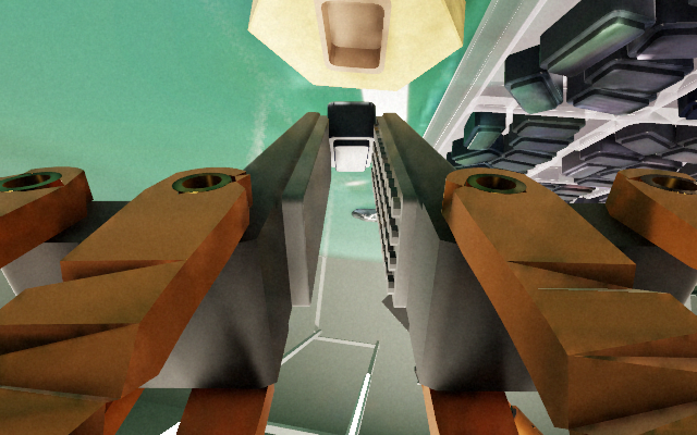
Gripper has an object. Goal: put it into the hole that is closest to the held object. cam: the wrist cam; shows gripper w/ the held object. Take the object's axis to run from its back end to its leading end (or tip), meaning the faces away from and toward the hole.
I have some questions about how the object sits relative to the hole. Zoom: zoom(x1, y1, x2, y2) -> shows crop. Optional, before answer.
zoom(240, 0, 490, 250)
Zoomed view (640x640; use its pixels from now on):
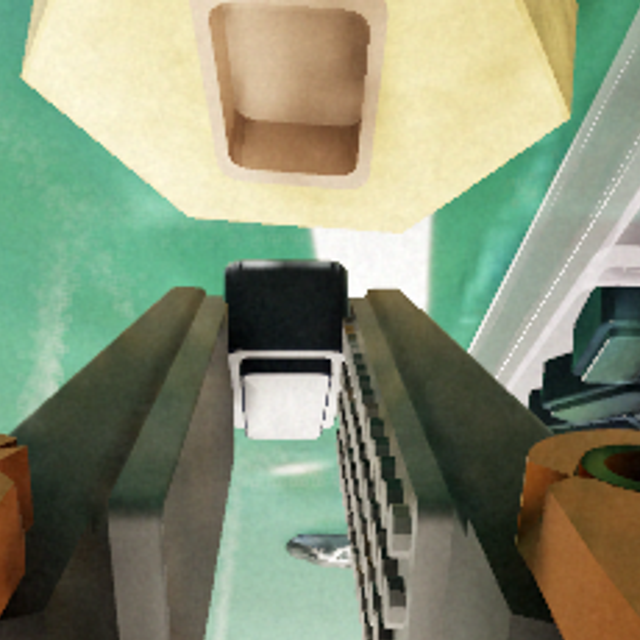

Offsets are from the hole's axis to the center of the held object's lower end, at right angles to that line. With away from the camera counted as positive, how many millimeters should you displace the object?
-5.5 mm

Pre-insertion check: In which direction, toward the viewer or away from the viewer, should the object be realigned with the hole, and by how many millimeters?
Toward the viewer, 5.5 mm

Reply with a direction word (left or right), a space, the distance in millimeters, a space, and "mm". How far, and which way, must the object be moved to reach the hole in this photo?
left 2.2 mm

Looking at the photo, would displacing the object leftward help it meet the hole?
Yes

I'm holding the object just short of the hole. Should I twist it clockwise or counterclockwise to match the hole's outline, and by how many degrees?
Counterclockwise, 3 degrees.

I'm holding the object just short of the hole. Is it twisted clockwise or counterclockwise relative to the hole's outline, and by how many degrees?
Clockwise, 3 degrees.

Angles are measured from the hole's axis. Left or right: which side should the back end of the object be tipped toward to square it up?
Left

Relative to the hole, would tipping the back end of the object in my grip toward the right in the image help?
No

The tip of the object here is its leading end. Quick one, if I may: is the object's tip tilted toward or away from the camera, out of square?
Away

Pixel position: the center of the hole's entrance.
[291, 100]

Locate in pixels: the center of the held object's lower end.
[284, 312]

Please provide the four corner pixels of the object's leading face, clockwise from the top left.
[222, 257], [350, 258], [332, 355], [232, 355]

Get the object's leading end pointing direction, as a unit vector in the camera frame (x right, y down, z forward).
[0.00, -0.98, 0.18]

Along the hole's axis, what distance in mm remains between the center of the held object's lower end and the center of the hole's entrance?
25.7 mm

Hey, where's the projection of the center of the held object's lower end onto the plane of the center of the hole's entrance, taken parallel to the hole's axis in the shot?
[304, 130]

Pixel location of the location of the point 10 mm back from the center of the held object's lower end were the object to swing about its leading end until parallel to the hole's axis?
[275, 386]
